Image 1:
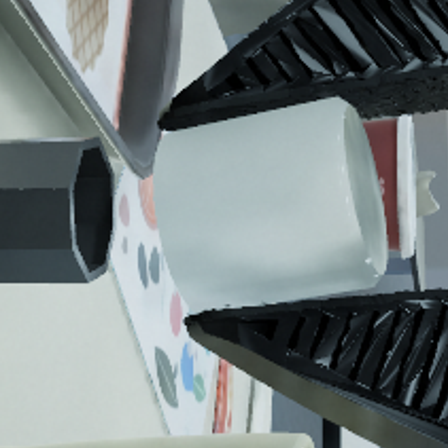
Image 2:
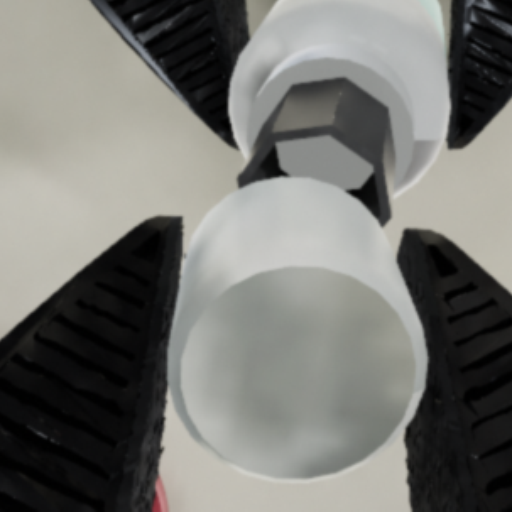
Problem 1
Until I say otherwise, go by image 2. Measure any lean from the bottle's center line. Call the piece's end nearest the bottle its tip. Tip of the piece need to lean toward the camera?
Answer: Yes

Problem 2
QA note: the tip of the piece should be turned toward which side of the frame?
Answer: Right

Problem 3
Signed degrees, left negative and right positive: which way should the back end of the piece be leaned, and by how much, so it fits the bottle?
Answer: -8°

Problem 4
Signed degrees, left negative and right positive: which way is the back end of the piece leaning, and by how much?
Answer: +8°

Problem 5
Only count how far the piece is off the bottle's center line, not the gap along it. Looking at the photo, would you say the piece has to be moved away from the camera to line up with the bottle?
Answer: No

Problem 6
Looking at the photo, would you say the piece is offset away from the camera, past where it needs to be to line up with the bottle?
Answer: Yes

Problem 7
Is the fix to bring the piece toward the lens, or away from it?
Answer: Toward the lens, 6.3 mm.
